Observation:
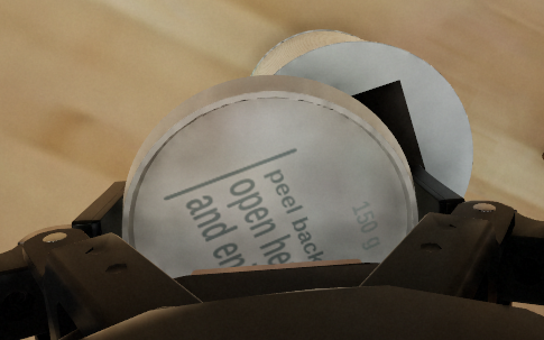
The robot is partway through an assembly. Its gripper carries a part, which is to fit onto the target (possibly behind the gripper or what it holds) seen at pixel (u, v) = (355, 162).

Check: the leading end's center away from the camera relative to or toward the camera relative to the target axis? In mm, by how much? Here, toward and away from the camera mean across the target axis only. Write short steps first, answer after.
Leading end at (271, 218), target at (355, 162)
Gap along the axis ≈ 21.6 mm
Pushed straight on, it lands at (270, 190)
Its miss has a component of 2.3 px away from the camera
Scale that way ≈ 3.03 px/mm
Offset = 2.3 / 3.03 = 0.8 mm
So: Away, 0.8 mm
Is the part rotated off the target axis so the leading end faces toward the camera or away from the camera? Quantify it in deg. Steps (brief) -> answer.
If it were straight, the part would be seen about 23° from end-on
It's seen about 27° from end-on
Its back end leans 27 - 23 = 4° away from the camera, so its leading end points toward the camera
So: Toward, 4°
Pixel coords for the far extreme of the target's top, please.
(385, 269)
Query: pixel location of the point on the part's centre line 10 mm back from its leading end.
(272, 236)
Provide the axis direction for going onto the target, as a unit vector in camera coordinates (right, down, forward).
[-0.04, -0.19, 0.98]
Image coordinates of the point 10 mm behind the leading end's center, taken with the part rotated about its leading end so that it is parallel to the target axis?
(272, 233)
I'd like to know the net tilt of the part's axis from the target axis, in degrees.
4°
